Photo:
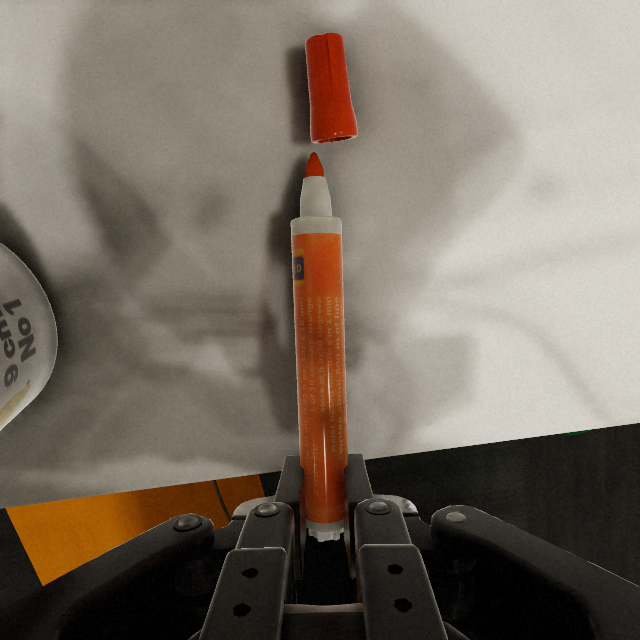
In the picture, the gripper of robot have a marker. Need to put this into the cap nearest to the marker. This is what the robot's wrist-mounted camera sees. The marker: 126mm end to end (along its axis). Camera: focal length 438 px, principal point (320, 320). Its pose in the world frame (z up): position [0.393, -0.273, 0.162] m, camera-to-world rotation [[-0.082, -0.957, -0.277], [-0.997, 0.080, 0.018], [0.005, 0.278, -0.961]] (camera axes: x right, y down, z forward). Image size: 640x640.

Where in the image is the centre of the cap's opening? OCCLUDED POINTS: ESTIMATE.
(334, 139)
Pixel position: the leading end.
(313, 151)
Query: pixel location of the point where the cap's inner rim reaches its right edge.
(352, 137)
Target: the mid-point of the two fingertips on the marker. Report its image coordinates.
(325, 482)
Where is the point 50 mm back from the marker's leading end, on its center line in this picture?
(318, 307)
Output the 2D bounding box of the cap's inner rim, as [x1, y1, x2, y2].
[316, 136, 352, 142]
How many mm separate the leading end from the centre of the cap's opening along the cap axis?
3 mm
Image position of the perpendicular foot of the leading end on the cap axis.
(335, 148)
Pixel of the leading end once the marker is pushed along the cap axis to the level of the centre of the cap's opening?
(312, 143)
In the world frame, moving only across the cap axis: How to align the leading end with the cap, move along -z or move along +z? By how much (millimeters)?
Unclear from this view: somewhere between 4 mm -z and 7 mm +z. A closer look or another angle would help.
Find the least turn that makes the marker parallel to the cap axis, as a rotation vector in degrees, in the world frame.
[1, -13, 5]
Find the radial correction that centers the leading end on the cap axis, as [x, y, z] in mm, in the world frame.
[0.3, -7.0, 2.7]
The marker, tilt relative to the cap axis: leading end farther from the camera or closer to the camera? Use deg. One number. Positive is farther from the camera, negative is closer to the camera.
13
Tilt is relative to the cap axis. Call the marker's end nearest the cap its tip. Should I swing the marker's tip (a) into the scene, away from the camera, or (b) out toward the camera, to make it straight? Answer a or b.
b
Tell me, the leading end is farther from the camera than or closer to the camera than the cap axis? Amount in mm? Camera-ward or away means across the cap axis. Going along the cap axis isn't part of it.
Can't tell exactly from this view: probably between 1 mm closer and 11 mm farther. A closer look or another angle would help.
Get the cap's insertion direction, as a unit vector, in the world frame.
[1.00, 0.04, 0.00]
